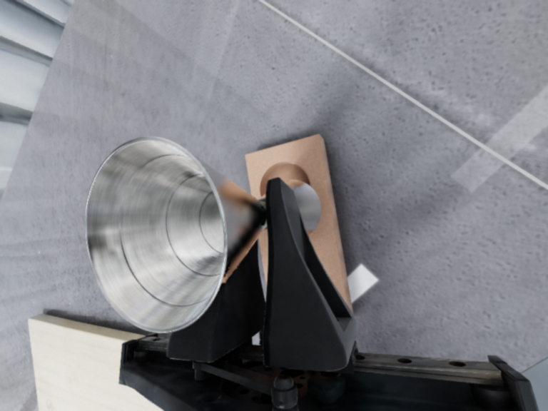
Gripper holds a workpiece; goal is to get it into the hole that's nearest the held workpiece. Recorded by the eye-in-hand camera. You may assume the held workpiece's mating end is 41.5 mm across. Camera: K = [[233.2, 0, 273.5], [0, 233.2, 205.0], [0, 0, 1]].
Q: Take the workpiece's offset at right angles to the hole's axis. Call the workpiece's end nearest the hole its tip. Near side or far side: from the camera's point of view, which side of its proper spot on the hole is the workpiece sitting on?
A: Near side

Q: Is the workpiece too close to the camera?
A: Yes.
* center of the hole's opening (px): [284, 188]
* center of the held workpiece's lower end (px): [291, 209]
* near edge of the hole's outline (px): [310, 186]
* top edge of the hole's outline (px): [282, 161]
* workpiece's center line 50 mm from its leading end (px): [259, 215]
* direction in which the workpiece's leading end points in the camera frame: [0.38, -0.04, 0.92]
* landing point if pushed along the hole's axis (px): [303, 206]
